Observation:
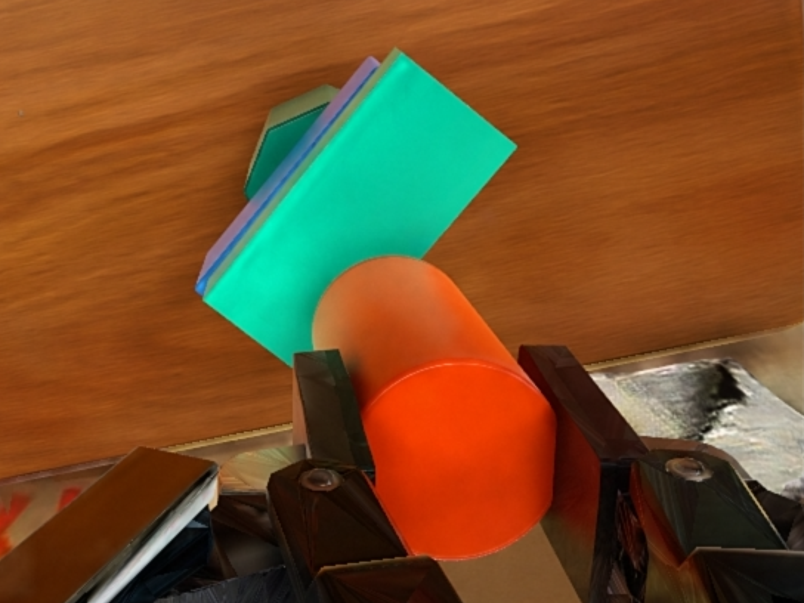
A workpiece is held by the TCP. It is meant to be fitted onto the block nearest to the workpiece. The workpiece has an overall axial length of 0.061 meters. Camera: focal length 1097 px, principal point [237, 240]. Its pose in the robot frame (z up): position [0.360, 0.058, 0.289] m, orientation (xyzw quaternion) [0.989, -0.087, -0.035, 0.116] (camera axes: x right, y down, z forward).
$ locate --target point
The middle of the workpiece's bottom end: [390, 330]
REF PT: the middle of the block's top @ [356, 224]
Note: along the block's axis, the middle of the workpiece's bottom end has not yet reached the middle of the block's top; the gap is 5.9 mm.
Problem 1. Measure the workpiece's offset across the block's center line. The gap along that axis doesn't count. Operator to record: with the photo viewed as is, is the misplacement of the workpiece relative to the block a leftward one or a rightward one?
Rightward

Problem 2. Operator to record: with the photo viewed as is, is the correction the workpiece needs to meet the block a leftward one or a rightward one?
Leftward

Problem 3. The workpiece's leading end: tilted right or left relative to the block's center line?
Left

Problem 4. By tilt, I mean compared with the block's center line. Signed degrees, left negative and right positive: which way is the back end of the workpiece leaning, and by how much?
+3°

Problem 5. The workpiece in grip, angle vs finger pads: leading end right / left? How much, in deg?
Right, 1 degree

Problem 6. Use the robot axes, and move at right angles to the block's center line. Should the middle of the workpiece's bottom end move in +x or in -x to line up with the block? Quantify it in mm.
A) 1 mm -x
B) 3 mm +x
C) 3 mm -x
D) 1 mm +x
C

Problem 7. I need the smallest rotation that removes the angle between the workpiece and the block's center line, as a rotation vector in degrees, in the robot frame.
[0, -3, 0]

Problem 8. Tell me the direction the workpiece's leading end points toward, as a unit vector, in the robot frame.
[-0.06, -0.01, -1.00]

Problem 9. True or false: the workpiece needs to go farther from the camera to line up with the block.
False

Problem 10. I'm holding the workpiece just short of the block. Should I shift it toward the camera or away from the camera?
I should shift it toward the camera.

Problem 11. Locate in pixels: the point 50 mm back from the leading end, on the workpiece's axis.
[439, 433]

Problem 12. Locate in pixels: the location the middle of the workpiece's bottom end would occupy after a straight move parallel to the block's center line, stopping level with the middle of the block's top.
[387, 320]

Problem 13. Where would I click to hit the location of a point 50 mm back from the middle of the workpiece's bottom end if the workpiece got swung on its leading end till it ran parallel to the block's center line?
[419, 438]

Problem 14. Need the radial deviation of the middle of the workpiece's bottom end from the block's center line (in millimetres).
20 mm
